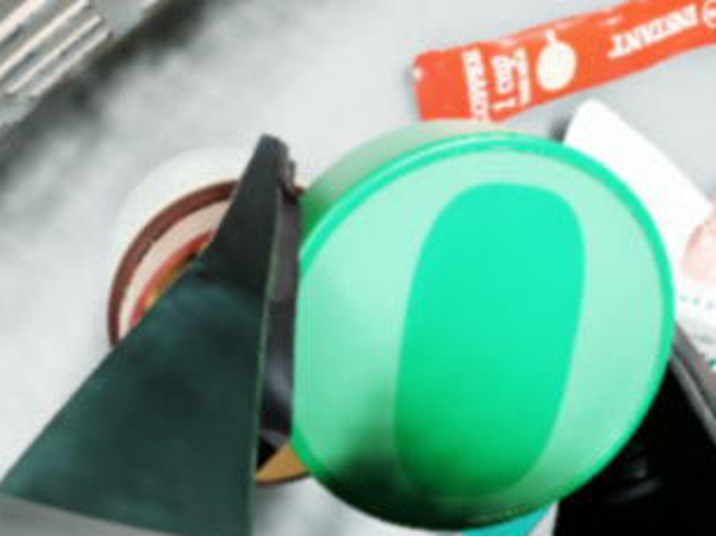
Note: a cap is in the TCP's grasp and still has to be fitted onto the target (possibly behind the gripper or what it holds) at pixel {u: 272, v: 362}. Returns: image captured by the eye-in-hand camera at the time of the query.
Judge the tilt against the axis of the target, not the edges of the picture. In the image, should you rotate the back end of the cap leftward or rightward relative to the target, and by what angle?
Rightward, 9°

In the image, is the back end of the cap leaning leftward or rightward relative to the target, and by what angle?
Leftward, 9°

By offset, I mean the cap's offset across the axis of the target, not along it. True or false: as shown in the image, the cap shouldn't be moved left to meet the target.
False

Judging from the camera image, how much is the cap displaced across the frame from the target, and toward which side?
28.9 mm toward the right

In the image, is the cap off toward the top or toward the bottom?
Top

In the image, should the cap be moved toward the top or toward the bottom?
Bottom

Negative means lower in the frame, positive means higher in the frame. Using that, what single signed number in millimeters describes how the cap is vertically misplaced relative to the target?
+13.8 mm
